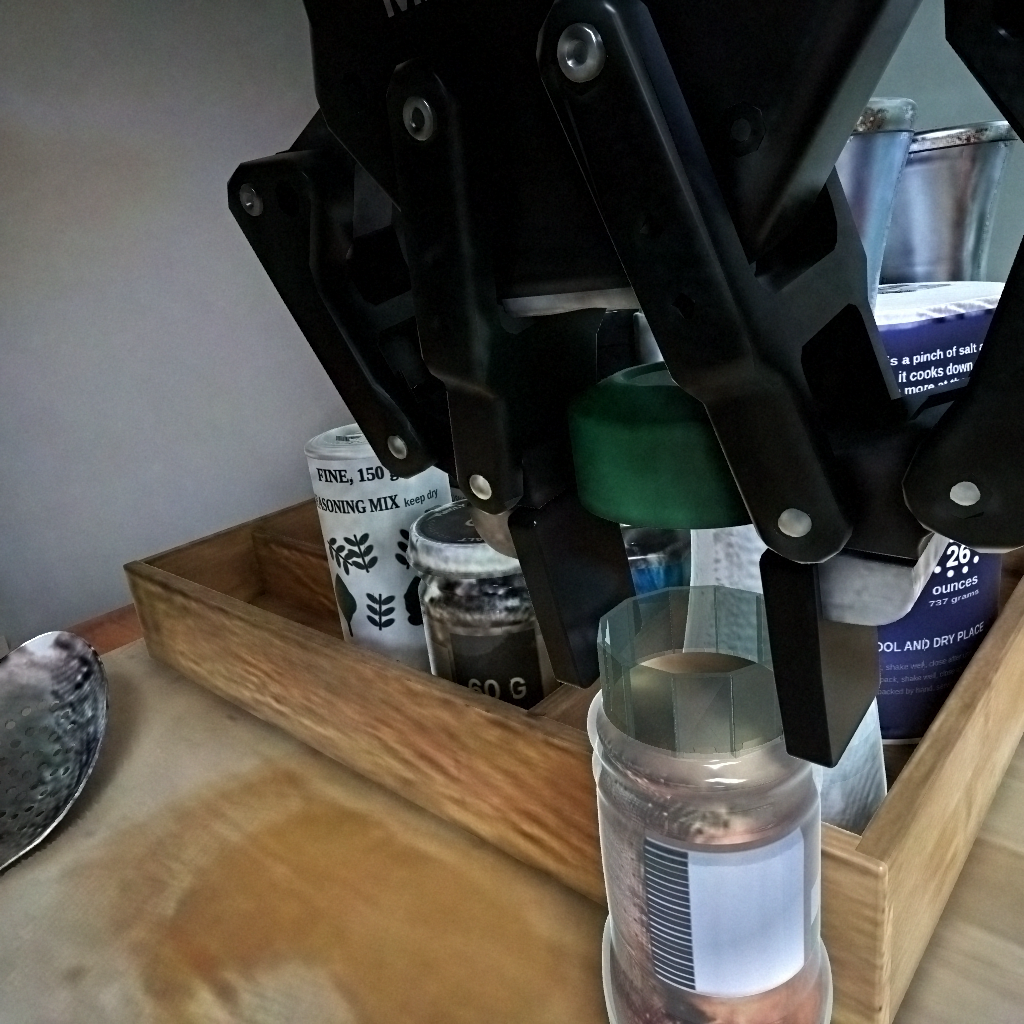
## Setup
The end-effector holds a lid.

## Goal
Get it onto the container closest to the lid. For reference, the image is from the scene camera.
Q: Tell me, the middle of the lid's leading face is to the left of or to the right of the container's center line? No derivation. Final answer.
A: right

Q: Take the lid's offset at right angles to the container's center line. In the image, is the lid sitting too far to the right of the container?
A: Yes

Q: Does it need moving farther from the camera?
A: No.

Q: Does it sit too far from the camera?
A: Yes.

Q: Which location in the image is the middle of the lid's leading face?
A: (698, 488)

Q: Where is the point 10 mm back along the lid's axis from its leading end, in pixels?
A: (696, 428)

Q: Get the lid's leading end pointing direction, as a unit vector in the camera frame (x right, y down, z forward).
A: [0.12, 0.94, 0.31]

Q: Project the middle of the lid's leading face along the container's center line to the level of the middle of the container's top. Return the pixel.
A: (705, 620)
